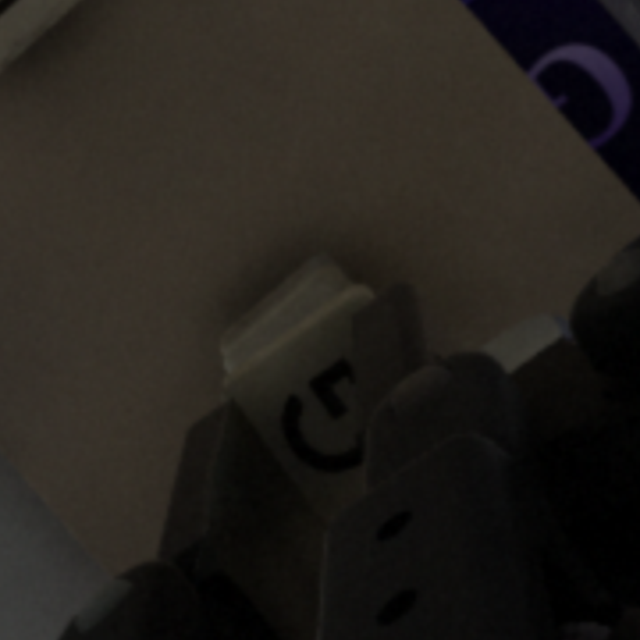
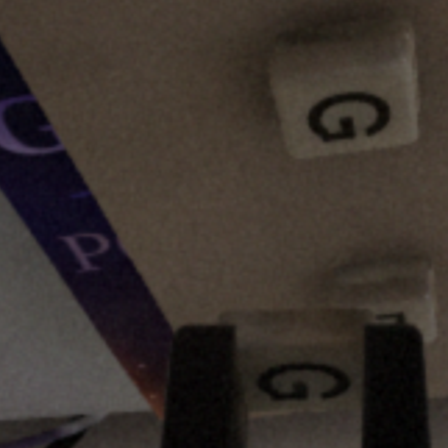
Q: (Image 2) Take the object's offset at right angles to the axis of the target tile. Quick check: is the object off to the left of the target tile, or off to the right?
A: It's off to the left.

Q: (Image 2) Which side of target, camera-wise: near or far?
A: Far.

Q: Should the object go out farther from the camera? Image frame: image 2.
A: No

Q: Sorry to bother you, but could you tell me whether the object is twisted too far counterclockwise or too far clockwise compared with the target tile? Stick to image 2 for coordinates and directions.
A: Clockwise

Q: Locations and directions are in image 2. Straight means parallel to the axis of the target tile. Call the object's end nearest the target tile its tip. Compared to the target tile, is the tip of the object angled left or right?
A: Right.
